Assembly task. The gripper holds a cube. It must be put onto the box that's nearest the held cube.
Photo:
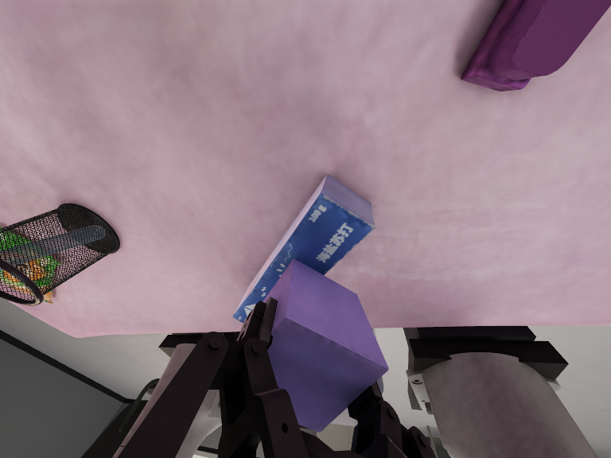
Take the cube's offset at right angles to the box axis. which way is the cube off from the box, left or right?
right
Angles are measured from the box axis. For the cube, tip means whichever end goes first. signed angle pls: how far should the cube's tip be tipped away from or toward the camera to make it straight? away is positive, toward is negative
-17°
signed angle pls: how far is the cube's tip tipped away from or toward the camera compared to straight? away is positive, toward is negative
+17°
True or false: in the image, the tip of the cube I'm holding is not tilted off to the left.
False
